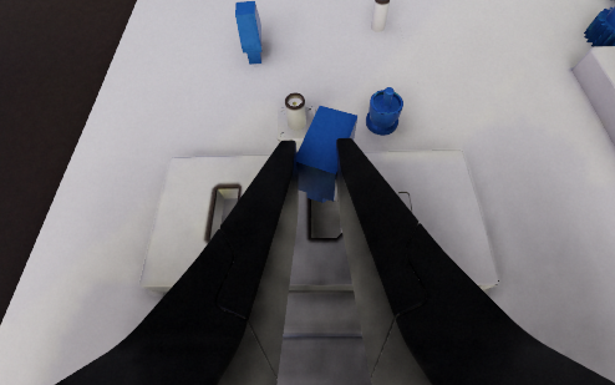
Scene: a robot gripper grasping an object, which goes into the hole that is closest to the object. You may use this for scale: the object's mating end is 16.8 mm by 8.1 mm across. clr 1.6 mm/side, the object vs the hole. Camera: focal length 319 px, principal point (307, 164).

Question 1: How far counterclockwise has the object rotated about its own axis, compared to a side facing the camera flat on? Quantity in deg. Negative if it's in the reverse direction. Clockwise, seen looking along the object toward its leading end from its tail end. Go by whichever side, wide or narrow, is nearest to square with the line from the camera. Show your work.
Across its leading end, its midline runs from (315, 177) to (336, 184)
Square to the camera, that would run from (314, 180) to (337, 181)
So it's rolled about 18° clockwise
So: -18
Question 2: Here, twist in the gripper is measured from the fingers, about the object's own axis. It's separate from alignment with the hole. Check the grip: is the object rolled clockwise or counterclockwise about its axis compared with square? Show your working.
Across its leading end, its midline runs from (315, 177) to (336, 184)
Square in the fingers, that would run from (314, 181) to (337, 180)
So it's rolled about 22° clockwise
So: Clockwise
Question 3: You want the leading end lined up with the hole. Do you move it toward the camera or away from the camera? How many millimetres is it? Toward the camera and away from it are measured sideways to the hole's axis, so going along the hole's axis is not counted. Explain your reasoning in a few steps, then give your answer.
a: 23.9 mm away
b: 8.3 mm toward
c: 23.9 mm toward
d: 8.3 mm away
Leading end at (325, 180), hole at (326, 210)
Gap along the axis ≈ 7.2 mm
Pushed straight in, it lands at (325, 189)
Its miss has a component of 21.0 px away from the camera
Scale that way ≈ 2.54 px/mm
Offset = 21.0 / 2.54 = 8.3 mm
So: b
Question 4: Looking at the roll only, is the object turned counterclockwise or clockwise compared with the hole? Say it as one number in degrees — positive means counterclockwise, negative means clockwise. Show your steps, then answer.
Across its leading end, its midline runs from (315, 177) to (336, 184)
Matched to the hole, that would run from (314, 181) to (337, 180)
So it's rolled about 21° clockwise
So: -21
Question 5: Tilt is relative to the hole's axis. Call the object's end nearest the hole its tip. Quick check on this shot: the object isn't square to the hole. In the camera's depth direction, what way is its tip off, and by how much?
Toward the camera, 2°
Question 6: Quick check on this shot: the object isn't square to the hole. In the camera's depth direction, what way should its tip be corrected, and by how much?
Away from the camera, 2°
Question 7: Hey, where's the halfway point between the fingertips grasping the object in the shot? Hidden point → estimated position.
(312, 153)
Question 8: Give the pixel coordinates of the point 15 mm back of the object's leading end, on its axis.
(326, 158)
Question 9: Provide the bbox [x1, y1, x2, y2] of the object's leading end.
[307, 158, 341, 202]
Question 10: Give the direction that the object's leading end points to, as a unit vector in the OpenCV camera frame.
[0.04, 0.51, 0.86]
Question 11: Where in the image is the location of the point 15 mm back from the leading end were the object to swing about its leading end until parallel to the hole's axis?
(325, 159)
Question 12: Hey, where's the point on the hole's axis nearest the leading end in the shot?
(326, 202)
